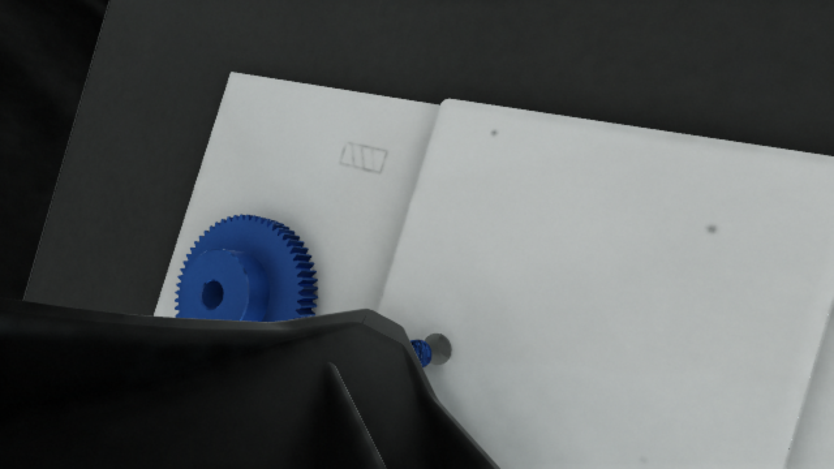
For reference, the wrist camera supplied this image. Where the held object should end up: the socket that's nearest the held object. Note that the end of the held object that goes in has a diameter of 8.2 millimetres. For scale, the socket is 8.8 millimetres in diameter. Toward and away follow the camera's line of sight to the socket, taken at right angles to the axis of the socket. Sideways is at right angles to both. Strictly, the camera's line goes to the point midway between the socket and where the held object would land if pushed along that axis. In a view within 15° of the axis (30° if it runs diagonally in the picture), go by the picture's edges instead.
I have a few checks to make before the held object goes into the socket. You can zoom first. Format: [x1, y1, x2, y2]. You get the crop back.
[340, 280, 480, 420]
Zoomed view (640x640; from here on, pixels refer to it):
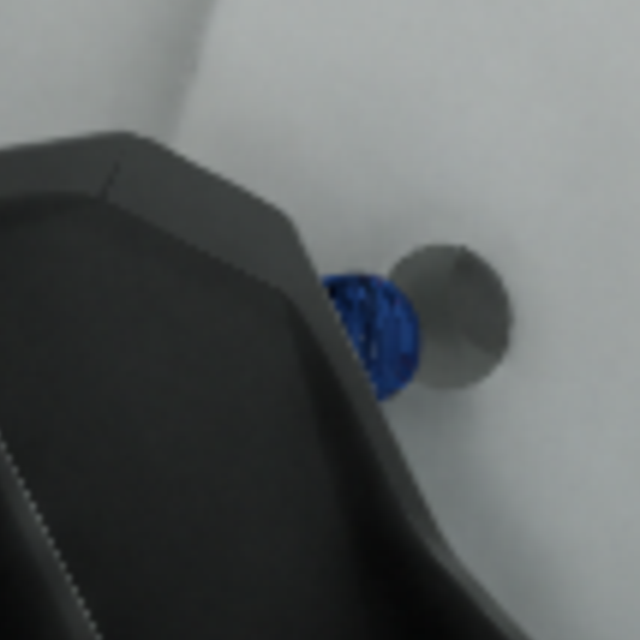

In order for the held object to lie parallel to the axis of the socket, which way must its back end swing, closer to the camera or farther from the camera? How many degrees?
Unclear from this view: probably between 10° closer and 21° farther. A closer look or another angle would help.

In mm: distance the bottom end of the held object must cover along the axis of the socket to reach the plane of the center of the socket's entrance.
5.0 mm

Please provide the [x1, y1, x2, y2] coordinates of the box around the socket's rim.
[378, 245, 509, 389]

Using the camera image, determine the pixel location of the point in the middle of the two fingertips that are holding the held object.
(107, 276)

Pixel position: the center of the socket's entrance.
(443, 317)

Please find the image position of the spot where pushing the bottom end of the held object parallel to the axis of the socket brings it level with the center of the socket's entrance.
(392, 327)

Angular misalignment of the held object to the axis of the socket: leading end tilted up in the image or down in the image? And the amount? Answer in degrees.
Unclear from this view: probably between 14° up and 18° down. I'd look again from closer, or from another side.

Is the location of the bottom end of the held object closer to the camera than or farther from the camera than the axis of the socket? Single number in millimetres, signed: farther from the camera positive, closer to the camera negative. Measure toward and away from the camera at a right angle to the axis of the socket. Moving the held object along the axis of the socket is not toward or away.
3.6

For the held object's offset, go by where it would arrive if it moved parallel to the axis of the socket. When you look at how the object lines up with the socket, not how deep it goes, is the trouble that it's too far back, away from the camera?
Yes

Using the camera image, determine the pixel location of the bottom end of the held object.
(364, 337)

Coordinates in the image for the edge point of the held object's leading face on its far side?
(310, 357)

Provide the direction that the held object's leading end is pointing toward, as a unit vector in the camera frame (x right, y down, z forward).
[0.47, 0.14, 0.87]

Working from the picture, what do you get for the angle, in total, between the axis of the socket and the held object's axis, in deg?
6°
